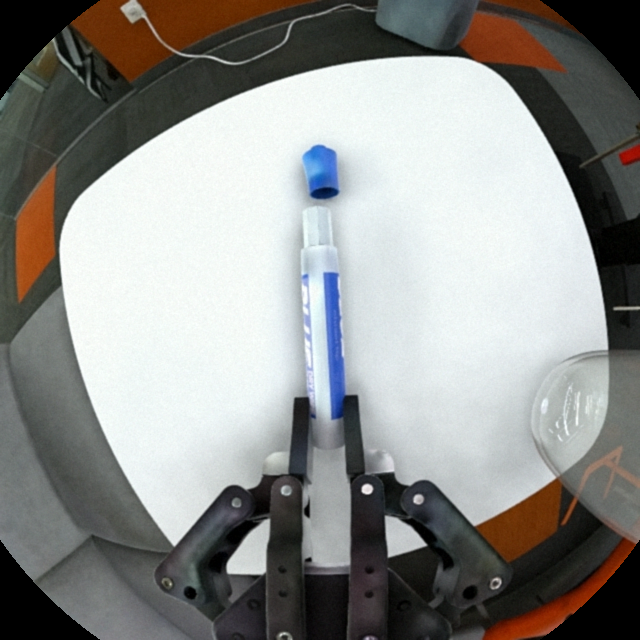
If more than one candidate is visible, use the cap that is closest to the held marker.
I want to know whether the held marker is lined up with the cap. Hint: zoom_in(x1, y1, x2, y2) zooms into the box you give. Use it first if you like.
zoom_in(230, 160, 390, 320)
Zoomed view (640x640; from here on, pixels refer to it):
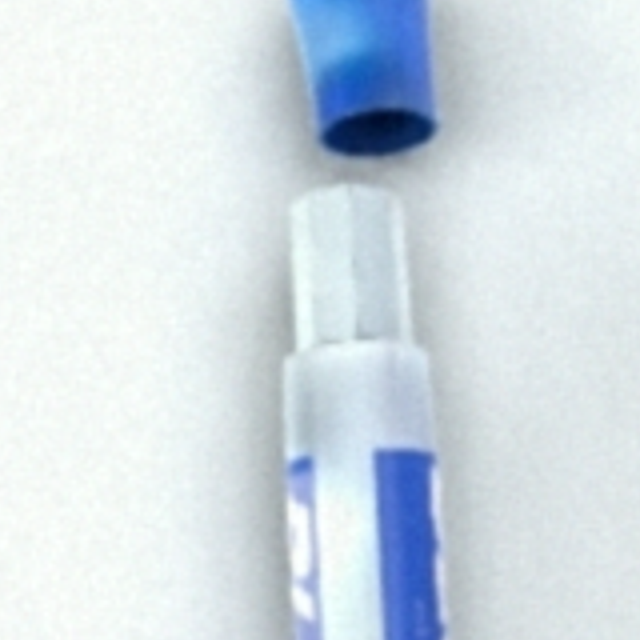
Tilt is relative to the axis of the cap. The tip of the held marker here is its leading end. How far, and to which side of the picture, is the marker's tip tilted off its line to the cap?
3° to the right
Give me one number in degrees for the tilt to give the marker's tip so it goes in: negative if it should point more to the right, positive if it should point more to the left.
+3°
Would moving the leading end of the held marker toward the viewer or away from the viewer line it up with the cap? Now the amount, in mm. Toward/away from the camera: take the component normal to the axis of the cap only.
Away, 9.5 mm
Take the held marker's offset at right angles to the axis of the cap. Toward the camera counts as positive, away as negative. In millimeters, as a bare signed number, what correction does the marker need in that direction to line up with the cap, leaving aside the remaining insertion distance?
-9.5
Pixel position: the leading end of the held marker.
[346, 204]
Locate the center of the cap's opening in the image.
[378, 133]
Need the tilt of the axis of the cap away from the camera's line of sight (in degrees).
65 deg
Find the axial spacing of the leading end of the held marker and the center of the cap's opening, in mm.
13.4 mm
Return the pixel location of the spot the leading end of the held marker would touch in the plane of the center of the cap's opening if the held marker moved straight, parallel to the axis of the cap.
[334, 105]
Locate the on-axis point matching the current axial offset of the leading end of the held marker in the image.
[390, 227]
